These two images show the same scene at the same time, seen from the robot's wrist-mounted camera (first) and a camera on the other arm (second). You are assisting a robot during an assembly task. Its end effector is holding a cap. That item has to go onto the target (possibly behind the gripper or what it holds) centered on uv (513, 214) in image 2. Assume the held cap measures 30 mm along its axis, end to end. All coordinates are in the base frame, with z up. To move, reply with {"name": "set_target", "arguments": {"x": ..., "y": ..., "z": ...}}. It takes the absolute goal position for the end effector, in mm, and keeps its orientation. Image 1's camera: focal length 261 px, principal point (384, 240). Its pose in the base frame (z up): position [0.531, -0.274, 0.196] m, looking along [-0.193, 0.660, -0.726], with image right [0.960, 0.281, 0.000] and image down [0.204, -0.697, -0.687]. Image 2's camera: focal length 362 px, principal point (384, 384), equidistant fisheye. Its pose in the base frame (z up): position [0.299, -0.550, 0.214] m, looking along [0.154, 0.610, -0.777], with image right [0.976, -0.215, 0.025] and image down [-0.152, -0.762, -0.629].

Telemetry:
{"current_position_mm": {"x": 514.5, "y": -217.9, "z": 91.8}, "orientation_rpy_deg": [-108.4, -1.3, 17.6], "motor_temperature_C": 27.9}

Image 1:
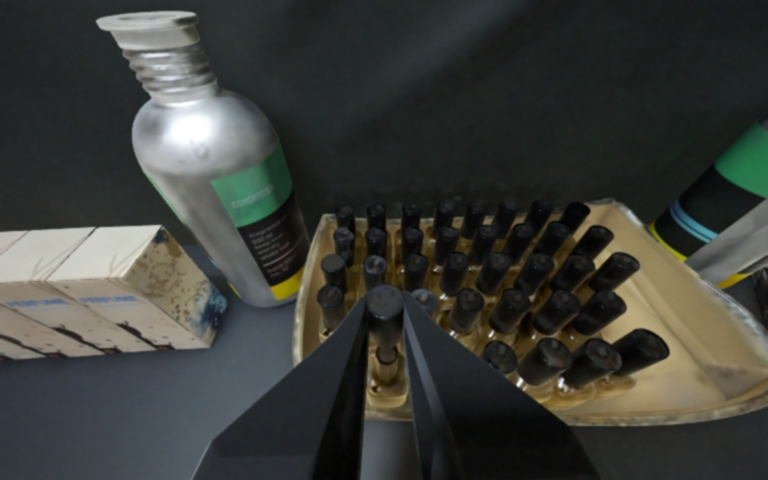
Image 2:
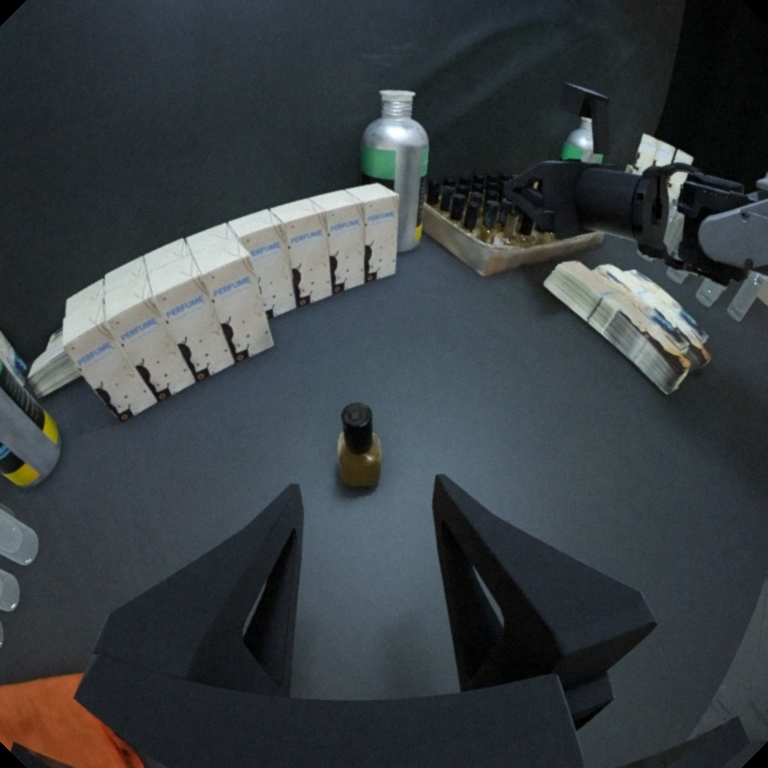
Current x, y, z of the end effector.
{"x": 514.5, "y": -217.9, "z": 91.8}

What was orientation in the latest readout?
[-108.4, -1.3, 17.6]
